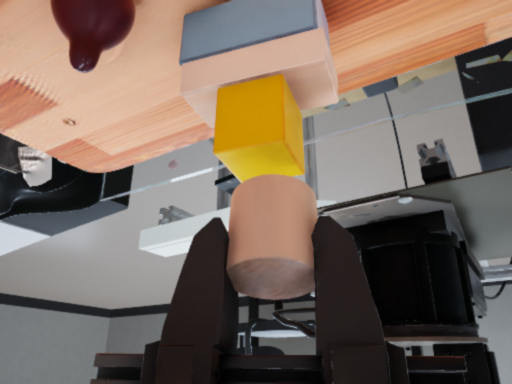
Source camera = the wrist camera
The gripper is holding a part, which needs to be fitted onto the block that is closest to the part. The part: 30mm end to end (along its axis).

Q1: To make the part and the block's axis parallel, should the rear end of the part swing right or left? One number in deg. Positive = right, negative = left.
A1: 2
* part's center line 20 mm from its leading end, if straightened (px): (274, 257)
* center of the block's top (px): (261, 164)

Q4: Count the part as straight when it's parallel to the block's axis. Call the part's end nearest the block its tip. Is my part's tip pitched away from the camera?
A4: Yes.
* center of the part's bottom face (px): (273, 200)
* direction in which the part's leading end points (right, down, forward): [0.04, -0.79, 0.61]
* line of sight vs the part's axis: 53 degrees
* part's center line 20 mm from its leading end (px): (272, 251)
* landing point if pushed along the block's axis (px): (273, 150)

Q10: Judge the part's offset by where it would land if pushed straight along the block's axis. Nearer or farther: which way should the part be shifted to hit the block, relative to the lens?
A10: Farther

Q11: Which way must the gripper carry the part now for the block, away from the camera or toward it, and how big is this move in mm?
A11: Away from the camera, 11.4 mm.
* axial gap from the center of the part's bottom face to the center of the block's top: 19.6 mm
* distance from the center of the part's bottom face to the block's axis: 12.2 mm
